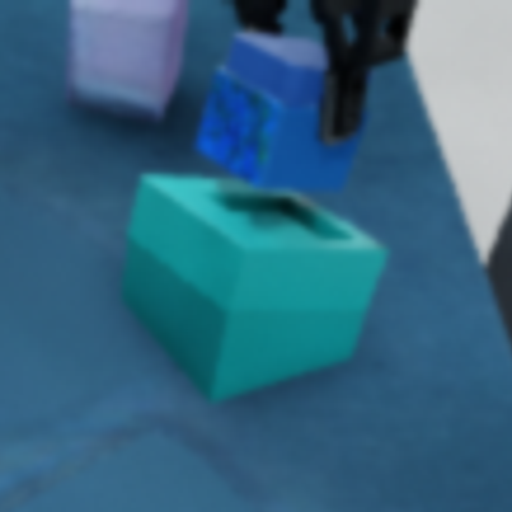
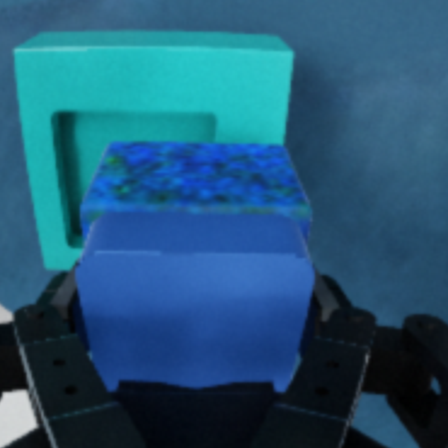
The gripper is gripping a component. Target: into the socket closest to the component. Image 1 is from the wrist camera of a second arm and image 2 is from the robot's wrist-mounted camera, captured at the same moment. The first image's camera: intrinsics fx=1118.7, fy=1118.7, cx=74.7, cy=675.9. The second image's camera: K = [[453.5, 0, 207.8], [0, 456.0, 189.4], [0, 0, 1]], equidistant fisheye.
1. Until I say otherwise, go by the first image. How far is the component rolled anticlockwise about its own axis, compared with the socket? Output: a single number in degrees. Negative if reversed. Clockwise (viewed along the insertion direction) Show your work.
Across its leading end, its midline runs from [224, 167] to [310, 169]
Matched to the socket, that would run from [224, 167] to [310, 170]
So it's rolled about 1° anticlockwise
Final answer: +1
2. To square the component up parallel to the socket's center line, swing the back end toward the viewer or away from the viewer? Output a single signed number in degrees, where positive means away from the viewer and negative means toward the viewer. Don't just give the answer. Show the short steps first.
If it were straight, the component would be seen about 77° from end-on
It's seen about 76° from end-on
Its back end leans 77 - 76 = 1° toward the viewer, so its leading end points away from the viewer
Final answer: +1
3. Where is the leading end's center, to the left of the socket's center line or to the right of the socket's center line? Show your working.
Leading end at [268, 168], socket at [278, 216]
Gap along the axis ≈ 17.4 mm
Pushed straight in, it lands at [259, 199]
Its miss has a component of 23.3 px to the left
Scale that way ≈ 1.74 px/mm
Offset = 23.3 / 1.74 = 13.4 mm
Final answer: left
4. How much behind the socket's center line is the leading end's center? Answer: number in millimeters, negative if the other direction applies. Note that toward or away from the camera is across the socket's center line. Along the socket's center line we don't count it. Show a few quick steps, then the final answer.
The first image: leading end at [268, 168], socket at [278, 216]
The second image: leading end at [195, 220], socket at [134, 186]
Let g be the gap along the axis, d the offset away from the first image's camera, and s the offset to the right in the first image
s ≈ -13.4 mm
In the first image it looks 22.3 mm out along the axis: 0.97 g + 0.26 d = 22.3
In the second image it looks 25.2 mm across the axis (right is positive): 0.87 d - 0.49 s = 25.2
Solving: g = 17.2 mm, d = 21.4 mm
Final answer: +21.4
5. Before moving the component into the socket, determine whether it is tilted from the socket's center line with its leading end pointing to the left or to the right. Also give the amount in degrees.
0°
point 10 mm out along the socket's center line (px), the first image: [284, 198]
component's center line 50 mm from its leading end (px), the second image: [194, 313]
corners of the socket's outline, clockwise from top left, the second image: [49, 110], [218, 112], [210, 252], [67, 248]
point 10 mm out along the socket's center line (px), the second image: [131, 199]
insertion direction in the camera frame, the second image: [-0.03, -0.49, 0.87]
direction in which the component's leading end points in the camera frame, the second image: [-0.02, -0.48, 0.88]
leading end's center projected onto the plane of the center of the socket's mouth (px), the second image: [194, 197]
